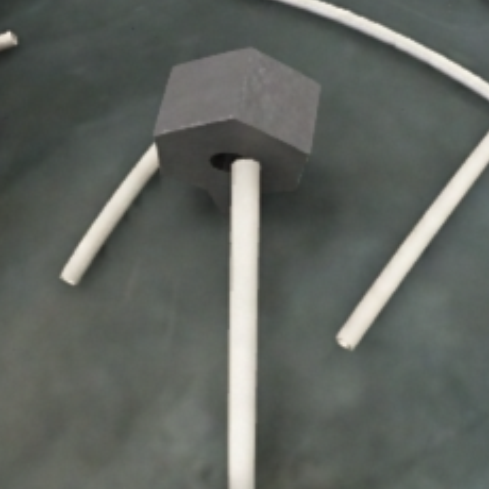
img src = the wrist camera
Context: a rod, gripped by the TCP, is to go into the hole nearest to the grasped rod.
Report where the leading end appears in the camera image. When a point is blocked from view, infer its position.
[246, 164]
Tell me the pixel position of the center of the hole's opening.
[229, 162]
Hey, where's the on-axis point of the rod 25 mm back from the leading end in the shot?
[244, 274]
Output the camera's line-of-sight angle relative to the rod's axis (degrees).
65°
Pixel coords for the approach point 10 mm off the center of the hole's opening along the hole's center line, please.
[222, 200]
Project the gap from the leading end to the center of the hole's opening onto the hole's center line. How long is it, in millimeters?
2.0 mm
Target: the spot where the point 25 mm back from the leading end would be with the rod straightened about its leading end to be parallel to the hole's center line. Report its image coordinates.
[227, 269]
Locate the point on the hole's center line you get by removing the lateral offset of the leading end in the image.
[228, 169]
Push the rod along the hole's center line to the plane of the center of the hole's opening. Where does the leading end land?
[247, 157]
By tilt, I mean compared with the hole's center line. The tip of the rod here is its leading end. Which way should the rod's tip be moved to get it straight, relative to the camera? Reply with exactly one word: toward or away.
away
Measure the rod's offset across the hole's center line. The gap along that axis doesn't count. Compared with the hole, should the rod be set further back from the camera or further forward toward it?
Further back
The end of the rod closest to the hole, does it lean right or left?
It leans left.
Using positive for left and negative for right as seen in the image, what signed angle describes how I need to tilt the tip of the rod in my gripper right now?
-8°
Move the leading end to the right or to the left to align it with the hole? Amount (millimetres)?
Left, 3.4 mm
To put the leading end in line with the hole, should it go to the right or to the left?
Left
